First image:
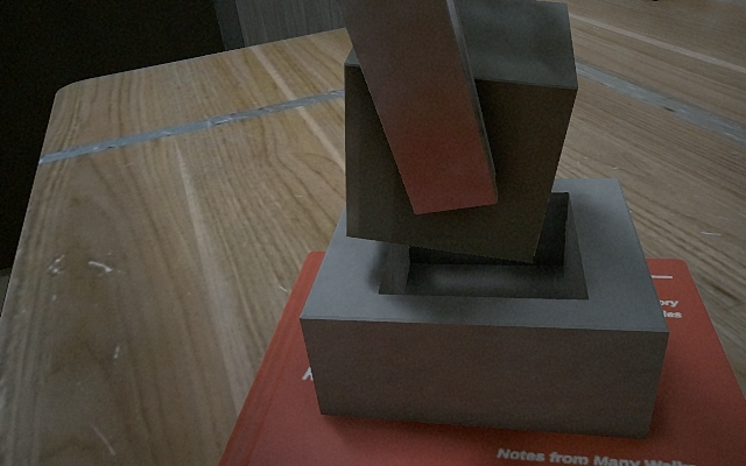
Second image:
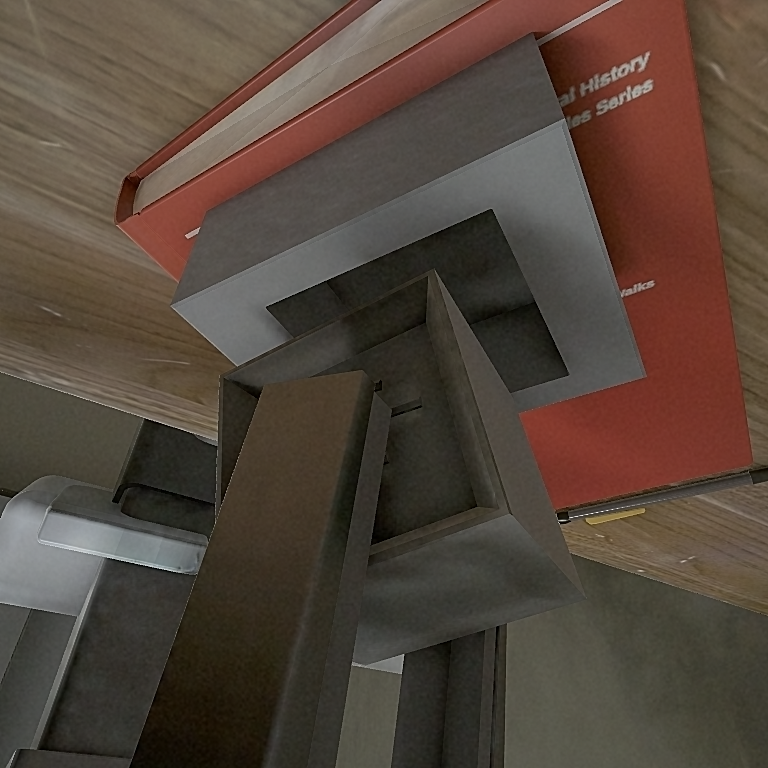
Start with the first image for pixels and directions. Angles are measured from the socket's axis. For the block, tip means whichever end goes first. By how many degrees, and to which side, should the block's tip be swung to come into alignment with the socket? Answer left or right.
8 degrees, right
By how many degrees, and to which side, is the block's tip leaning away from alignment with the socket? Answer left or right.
8 degrees, left
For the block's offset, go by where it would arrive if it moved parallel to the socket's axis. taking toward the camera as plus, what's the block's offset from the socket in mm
-5.0 mm
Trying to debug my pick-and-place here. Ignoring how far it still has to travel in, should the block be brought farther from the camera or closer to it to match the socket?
Closer
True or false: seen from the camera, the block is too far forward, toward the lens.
False
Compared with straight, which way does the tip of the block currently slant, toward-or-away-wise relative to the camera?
Away from the camera
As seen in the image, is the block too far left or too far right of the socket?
Too far left
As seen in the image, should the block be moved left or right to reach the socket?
Right
